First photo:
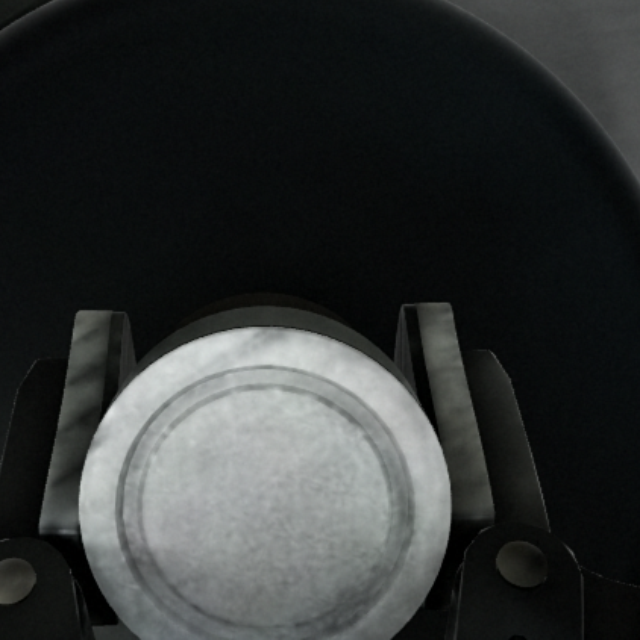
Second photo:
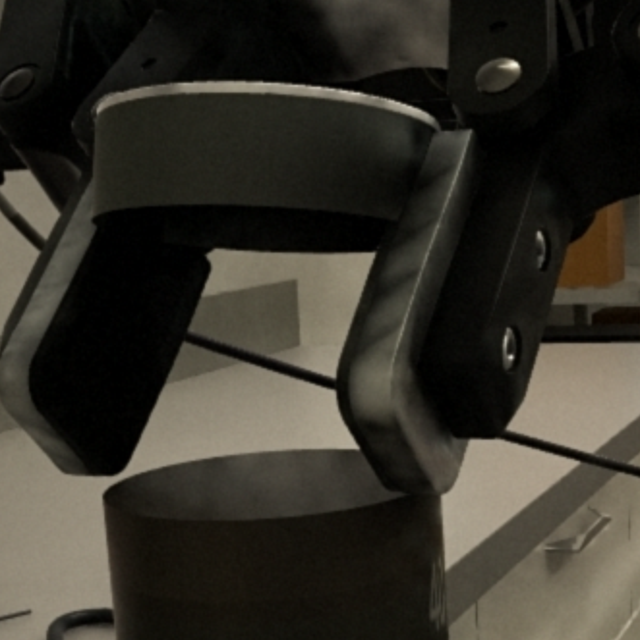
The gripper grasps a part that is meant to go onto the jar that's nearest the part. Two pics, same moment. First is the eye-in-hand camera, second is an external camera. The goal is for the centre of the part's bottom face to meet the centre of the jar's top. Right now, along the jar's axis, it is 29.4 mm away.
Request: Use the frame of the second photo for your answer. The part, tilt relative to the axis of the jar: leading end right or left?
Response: left
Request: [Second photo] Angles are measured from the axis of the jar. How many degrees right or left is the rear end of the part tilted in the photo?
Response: 5.9° right.
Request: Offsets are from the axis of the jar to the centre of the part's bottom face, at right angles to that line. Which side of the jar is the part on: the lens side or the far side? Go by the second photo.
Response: the far side
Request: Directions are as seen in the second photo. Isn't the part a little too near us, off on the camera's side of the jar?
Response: No
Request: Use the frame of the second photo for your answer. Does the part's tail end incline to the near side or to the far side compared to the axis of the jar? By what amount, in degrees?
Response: 9.2° to the far side
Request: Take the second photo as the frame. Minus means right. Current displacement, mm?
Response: -1.0 mm
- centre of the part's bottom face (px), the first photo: (265, 472)
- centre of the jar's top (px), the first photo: (263, 427)
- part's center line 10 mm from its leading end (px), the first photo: (265, 502)
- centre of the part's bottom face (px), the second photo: (265, 231)
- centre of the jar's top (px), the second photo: (272, 479)
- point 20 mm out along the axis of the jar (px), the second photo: (261, 312)
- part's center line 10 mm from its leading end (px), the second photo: (268, 147)
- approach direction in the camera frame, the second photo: [0.05, 0.98, 0.17]
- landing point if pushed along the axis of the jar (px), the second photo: (280, 475)
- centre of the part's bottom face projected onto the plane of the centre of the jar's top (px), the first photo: (265, 443)
